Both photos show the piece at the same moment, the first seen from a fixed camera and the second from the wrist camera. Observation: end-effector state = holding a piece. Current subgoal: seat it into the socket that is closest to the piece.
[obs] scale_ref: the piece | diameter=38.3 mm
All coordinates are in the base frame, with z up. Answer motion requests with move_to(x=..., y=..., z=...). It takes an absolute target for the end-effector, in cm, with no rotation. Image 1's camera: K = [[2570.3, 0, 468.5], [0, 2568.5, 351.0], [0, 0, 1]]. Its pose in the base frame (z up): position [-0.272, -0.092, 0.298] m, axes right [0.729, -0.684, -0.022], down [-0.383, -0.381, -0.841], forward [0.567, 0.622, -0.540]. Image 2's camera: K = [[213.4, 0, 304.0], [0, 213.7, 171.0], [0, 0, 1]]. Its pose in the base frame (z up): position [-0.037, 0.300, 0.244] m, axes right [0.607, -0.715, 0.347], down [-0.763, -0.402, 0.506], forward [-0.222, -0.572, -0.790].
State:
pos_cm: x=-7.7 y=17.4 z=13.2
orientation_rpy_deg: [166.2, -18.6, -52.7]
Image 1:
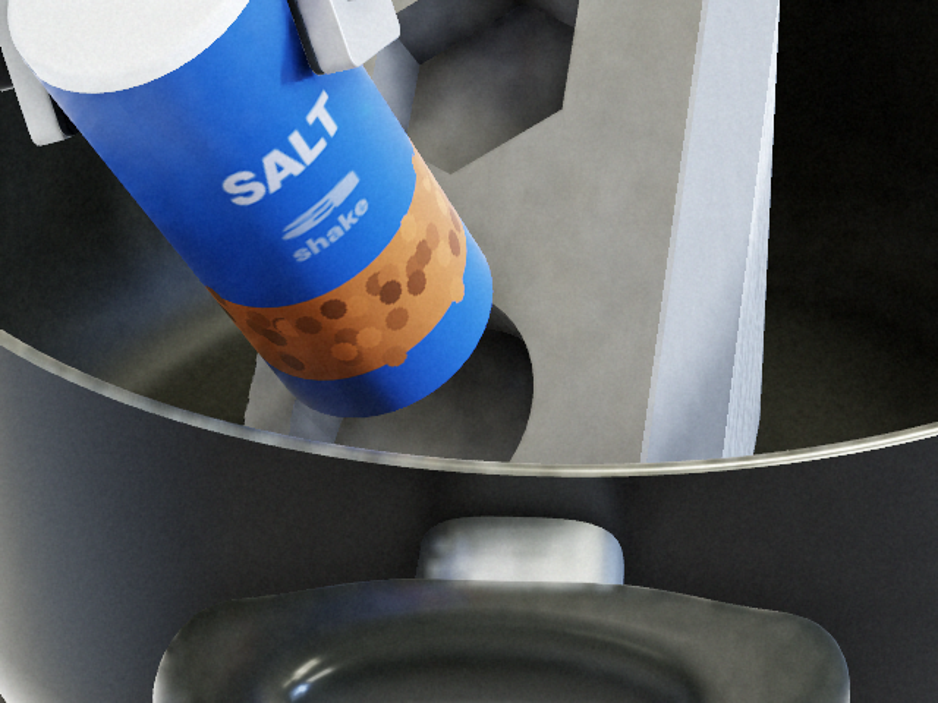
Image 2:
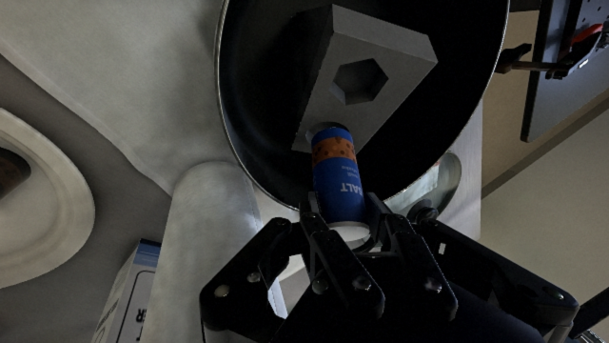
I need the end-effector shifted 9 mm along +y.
move_to(x=-7.7, y=18.3, z=13.2)
